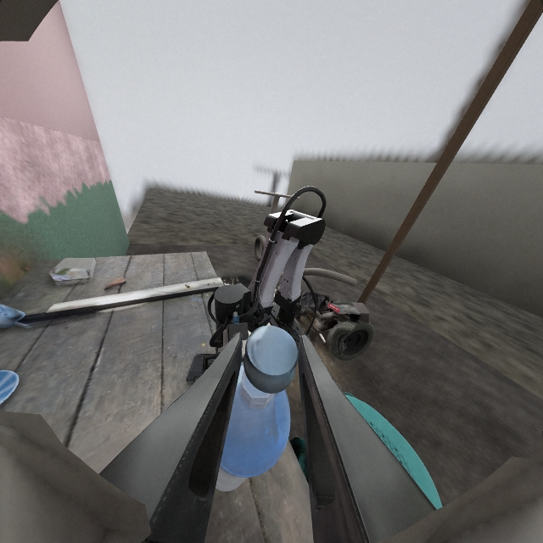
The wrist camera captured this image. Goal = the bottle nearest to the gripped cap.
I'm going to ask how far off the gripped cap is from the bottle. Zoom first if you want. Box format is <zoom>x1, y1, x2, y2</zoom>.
<zoom>210, 280, 360, 430</zoom>
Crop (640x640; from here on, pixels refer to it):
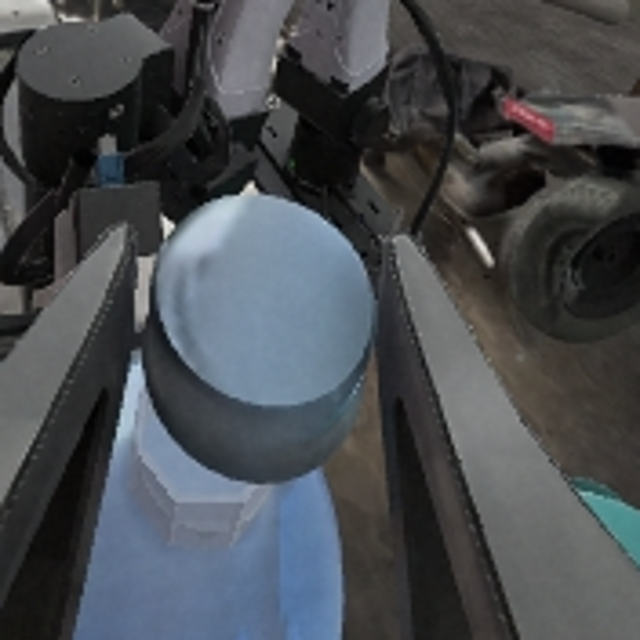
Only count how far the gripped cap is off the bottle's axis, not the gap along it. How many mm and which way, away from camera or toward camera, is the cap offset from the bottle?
4.5 mm toward the camera.
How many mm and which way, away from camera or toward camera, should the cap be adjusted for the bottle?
4.5 mm away from the camera.
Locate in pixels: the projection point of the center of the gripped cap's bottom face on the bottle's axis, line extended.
(238, 318)
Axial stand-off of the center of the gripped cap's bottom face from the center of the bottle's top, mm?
29.7 mm
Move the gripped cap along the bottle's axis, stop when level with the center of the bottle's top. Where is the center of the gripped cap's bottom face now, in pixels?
(225, 449)
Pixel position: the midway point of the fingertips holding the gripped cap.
(259, 255)
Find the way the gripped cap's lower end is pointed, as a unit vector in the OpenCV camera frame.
[-0.15, 0.79, 0.60]
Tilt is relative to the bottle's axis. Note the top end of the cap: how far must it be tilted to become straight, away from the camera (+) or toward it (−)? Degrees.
7°
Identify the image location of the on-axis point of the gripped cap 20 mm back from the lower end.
(274, 287)
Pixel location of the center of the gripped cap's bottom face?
(253, 352)
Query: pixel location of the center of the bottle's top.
(213, 416)
